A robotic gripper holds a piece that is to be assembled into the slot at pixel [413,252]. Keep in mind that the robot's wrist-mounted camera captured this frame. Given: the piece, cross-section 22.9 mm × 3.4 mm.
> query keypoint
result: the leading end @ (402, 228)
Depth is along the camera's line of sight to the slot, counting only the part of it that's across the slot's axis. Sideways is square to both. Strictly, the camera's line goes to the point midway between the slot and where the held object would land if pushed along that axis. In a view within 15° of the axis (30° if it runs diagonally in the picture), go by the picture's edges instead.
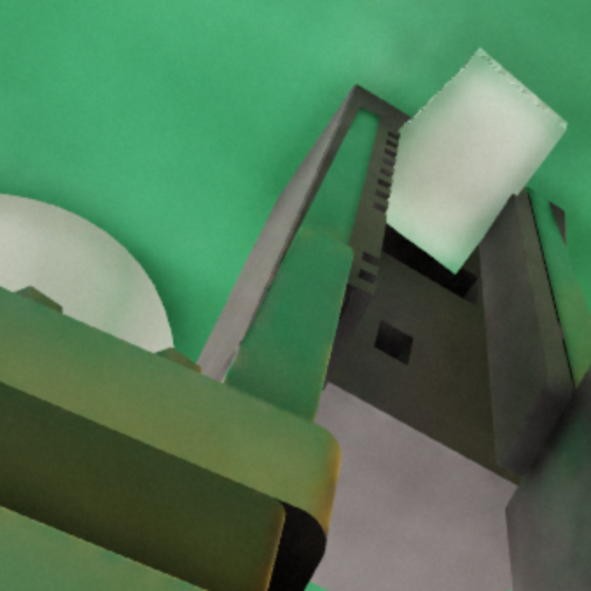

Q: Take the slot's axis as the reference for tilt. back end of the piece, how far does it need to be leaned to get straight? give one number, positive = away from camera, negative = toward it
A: +3°
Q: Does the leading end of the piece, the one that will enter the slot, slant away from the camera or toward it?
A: away
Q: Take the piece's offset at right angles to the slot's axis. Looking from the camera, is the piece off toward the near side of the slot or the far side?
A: Near side
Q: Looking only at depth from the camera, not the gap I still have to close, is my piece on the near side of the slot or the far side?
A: It's on the near side.
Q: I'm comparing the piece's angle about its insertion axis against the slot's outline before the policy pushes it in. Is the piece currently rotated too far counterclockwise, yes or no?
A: No.
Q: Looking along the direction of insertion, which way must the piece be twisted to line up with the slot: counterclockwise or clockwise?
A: counterclockwise
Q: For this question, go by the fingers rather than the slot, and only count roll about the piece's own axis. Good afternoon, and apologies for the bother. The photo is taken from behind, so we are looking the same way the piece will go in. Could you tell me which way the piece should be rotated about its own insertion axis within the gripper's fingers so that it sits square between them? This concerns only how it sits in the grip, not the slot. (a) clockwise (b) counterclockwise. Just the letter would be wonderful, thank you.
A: b
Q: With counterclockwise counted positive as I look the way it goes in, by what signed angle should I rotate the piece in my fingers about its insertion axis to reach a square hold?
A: 8°
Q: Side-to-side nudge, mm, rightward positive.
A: 4.0 mm
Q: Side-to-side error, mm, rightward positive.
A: -4.0 mm
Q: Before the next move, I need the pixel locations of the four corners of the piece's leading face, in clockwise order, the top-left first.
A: (351, 182), (458, 264), (454, 275), (345, 192)
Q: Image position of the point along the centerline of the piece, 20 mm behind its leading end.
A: (471, 151)
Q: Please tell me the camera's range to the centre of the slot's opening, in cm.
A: 16.6 cm
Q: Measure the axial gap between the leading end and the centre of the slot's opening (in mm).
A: 9.5
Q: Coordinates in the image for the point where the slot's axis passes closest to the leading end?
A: (441, 217)
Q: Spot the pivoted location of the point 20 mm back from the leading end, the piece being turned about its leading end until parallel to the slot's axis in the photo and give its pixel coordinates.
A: (467, 144)
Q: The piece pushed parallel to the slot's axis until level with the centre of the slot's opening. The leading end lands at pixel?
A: (374, 266)
